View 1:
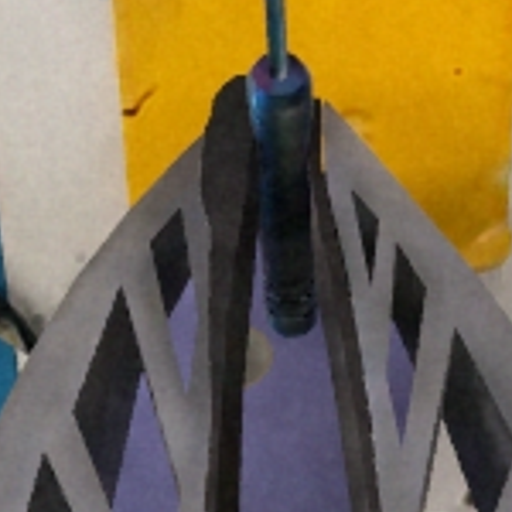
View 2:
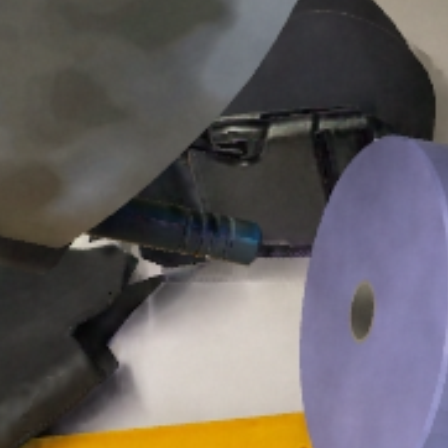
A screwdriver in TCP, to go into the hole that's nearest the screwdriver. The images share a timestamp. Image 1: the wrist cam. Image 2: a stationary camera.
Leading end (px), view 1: (292, 313)
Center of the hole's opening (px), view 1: (238, 355)
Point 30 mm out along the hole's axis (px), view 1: (227, 209)
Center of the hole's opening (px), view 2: (361, 311)
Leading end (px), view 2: (254, 244)
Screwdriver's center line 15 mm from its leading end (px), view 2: (149, 223)
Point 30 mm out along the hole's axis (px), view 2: (147, 283)
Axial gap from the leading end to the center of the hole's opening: 15 mm
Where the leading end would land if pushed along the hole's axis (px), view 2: (357, 259)
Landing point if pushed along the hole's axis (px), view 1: (294, 384)
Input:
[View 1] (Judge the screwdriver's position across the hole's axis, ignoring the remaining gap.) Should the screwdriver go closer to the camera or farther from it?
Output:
Farther
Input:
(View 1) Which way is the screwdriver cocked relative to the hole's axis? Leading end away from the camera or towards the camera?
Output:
Away
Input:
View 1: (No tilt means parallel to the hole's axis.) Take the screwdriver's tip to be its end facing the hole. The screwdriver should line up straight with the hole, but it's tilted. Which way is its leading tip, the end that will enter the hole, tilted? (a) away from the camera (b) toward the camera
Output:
a
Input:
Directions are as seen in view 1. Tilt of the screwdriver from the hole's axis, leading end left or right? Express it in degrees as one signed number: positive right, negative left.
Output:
1
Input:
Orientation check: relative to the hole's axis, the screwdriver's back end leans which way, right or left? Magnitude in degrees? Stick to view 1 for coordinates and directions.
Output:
1° left
